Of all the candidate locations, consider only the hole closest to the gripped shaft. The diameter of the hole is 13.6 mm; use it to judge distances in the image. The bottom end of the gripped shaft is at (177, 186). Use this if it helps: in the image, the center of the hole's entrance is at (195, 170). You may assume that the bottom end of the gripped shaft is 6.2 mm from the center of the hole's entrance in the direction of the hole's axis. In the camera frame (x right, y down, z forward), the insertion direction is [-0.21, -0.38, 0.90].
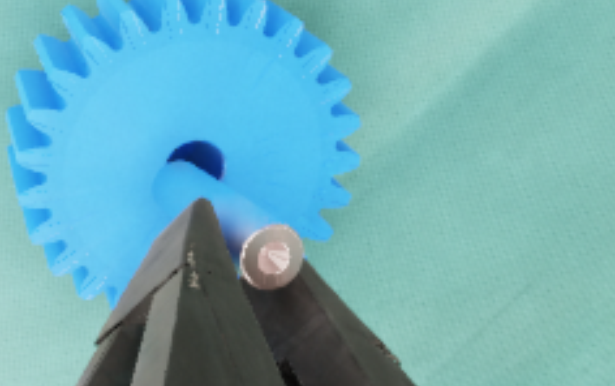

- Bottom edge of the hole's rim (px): (194, 197)
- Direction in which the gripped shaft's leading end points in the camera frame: [-0.28, -0.23, 0.93]
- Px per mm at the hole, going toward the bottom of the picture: 4.1
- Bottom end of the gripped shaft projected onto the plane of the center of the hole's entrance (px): (170, 175)

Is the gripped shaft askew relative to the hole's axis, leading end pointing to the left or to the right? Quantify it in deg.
5° left

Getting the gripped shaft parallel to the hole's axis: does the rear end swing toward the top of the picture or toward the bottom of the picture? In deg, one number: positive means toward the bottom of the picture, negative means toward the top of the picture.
+9
